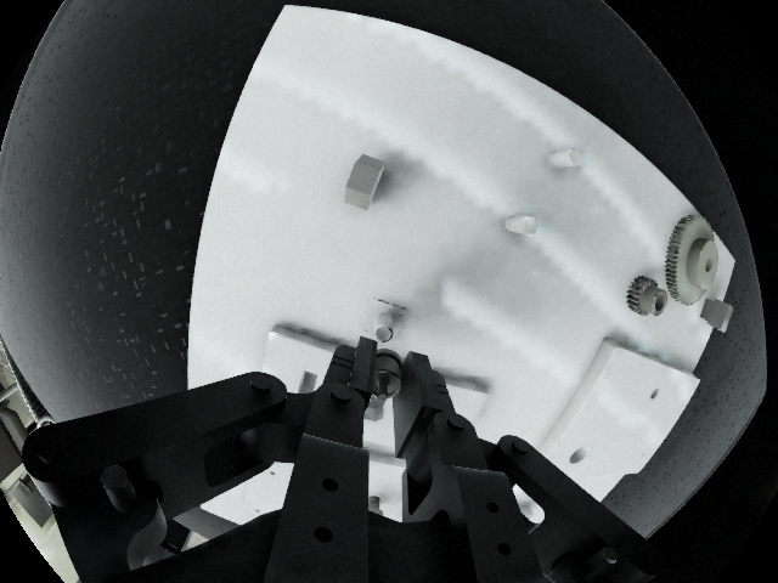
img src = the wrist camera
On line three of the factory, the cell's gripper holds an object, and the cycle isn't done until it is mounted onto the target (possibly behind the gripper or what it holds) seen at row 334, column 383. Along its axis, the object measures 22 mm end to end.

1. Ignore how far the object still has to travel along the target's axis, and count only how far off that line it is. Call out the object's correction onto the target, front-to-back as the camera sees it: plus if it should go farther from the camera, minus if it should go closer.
-9.4 mm

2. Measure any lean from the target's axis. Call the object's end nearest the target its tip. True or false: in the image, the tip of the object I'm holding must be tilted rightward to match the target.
False

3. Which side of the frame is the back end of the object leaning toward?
Left

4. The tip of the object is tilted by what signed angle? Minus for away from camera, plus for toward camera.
+2.7°
